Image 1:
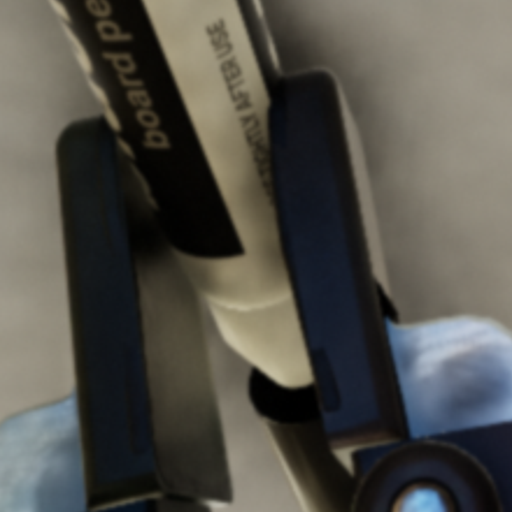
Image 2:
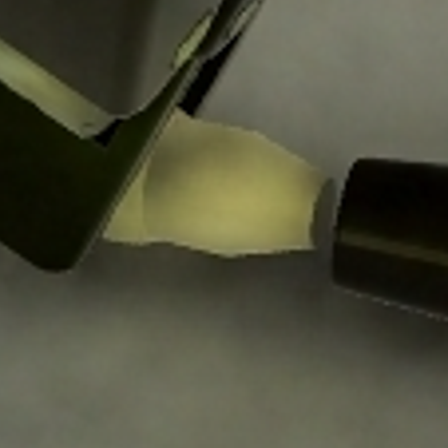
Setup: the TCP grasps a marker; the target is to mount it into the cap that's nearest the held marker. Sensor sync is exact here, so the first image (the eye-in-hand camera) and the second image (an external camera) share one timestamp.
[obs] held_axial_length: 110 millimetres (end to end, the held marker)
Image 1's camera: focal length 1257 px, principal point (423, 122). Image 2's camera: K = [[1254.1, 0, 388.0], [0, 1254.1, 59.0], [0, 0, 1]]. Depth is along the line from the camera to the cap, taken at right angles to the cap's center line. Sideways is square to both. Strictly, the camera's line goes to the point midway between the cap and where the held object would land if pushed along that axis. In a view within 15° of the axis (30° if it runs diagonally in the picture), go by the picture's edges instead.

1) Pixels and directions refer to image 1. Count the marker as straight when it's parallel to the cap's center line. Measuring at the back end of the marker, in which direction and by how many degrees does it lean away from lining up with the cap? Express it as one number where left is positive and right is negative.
-5°

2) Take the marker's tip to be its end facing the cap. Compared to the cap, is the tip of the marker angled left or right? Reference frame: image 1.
Left.

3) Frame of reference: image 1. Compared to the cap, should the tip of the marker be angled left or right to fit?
Right.
